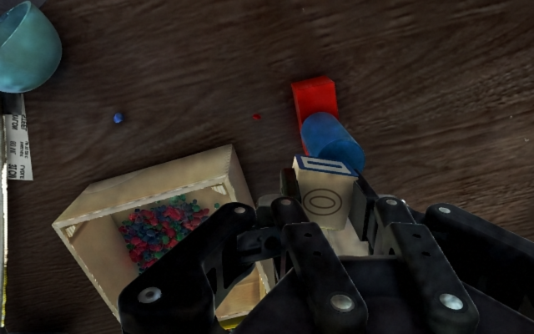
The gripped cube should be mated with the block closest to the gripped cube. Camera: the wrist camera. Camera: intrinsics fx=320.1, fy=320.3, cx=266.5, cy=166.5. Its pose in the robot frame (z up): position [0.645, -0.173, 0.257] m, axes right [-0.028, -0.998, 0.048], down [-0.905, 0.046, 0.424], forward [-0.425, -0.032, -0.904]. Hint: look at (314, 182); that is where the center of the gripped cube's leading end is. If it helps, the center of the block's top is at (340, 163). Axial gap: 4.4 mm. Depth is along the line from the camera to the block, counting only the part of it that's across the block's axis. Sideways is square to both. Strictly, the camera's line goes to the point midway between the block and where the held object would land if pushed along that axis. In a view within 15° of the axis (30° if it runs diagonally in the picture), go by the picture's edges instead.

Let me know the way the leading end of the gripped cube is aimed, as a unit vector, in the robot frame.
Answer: [-0.13, -0.03, -0.99]
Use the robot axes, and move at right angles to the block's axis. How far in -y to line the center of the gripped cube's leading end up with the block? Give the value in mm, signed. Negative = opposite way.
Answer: 15.8
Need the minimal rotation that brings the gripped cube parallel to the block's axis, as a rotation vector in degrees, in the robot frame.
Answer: [2, -7, 0]
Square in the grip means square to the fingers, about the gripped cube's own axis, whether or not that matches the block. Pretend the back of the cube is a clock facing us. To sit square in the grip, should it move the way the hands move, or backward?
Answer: It should move backward, 9°.
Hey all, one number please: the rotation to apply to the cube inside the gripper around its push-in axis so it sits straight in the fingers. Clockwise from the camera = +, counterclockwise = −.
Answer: -9°
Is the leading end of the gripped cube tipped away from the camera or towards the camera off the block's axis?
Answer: Away
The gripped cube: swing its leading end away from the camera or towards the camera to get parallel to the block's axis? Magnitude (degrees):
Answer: Towards, 7°
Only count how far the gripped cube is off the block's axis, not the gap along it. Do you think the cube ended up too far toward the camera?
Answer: No
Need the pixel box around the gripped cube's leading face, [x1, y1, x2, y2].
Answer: [284, 152, 345, 210]
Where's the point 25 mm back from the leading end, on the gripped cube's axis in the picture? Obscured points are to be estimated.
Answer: (322, 199)
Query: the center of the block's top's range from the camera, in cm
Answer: 19.1 cm
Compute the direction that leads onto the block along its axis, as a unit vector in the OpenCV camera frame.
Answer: [-0.05, -0.42, 0.90]
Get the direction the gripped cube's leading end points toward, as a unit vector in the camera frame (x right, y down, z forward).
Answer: [-0.02, -0.30, 0.95]
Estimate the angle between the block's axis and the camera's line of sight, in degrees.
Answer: 29°
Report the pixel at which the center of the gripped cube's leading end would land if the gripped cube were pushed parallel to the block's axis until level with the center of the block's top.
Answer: (313, 178)
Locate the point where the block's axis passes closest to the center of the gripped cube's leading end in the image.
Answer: (342, 167)
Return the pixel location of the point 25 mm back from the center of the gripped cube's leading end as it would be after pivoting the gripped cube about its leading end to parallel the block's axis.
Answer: (323, 205)
